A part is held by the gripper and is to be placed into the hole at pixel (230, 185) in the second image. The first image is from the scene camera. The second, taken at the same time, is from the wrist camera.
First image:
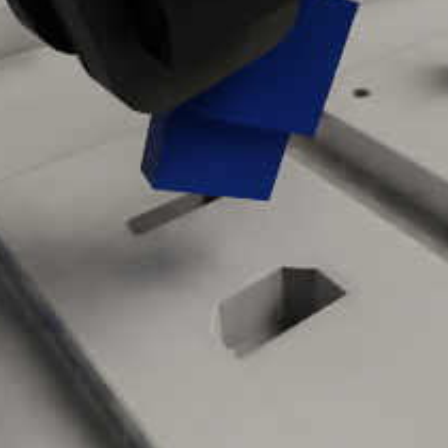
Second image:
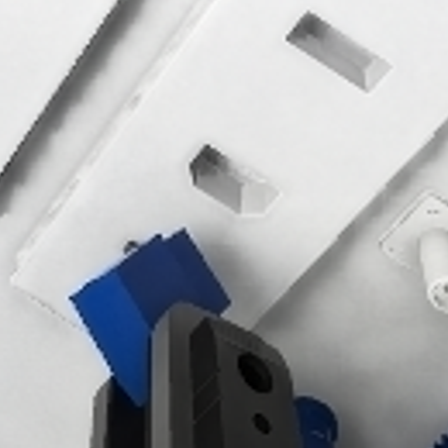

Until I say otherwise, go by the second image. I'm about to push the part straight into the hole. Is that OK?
No. Tilt the part's back end 21 degrees to the right and 11 degrees further from the camera, pivoting on its leading end. Move the part 4.7 mm to the right and 12.1 mm nearer to the camera. Then slide it straight in.
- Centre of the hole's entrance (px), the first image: [272, 303]
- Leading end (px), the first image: [203, 182]
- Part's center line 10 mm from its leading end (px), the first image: [222, 109]
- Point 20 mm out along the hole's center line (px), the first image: [268, 181]
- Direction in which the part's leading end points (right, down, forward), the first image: [-0.30, 0.83, 0.48]
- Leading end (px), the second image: [193, 273]
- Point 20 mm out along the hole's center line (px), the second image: [222, 250]
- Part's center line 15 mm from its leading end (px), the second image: [156, 308]
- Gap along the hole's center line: 13.5 mm
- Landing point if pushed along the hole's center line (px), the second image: [201, 228]
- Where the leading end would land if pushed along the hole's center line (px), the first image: [213, 258]
